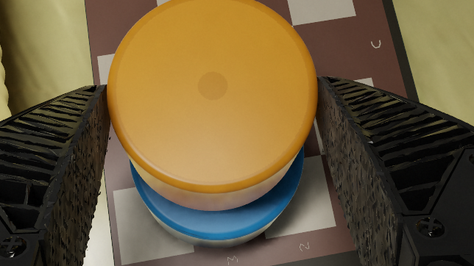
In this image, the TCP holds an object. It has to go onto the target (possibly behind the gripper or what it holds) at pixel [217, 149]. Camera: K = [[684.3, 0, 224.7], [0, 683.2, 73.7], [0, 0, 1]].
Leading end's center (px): (212, 122)
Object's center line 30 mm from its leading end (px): (212, 93)
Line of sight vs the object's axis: 15°
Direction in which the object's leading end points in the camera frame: [-0.02, 0.32, 0.95]
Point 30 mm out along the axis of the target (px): (218, 125)
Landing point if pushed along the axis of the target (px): (212, 125)
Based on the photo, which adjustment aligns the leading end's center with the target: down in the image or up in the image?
Down
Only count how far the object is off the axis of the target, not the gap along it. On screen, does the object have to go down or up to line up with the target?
Down
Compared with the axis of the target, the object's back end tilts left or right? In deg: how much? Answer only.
0°
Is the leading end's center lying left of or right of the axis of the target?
Left
